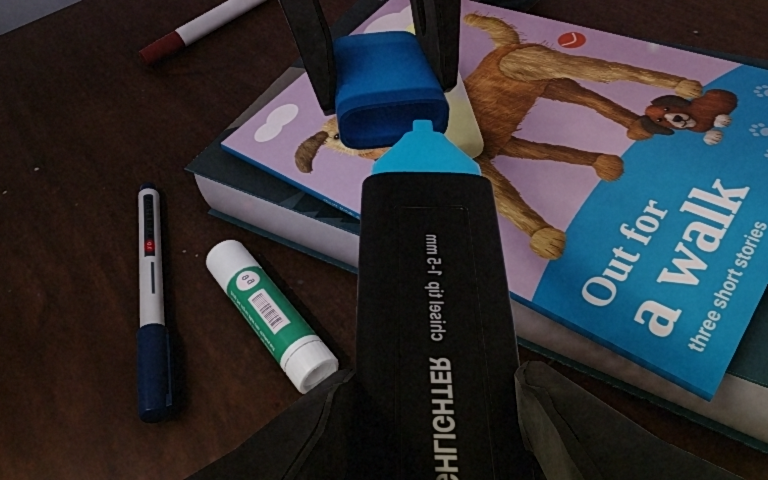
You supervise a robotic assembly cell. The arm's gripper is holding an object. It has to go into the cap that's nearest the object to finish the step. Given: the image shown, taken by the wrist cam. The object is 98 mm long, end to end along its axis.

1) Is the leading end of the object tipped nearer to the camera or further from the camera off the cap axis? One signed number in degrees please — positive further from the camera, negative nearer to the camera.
4
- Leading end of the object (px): [422, 121]
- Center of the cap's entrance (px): [394, 124]
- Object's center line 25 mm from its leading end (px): [426, 194]
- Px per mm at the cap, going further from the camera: 3.2
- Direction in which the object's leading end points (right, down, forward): [0.01, -0.75, 0.66]
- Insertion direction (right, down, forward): [-0.17, -0.76, 0.63]
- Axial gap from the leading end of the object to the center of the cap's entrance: 1.2 mm
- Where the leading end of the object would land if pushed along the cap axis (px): [421, 118]
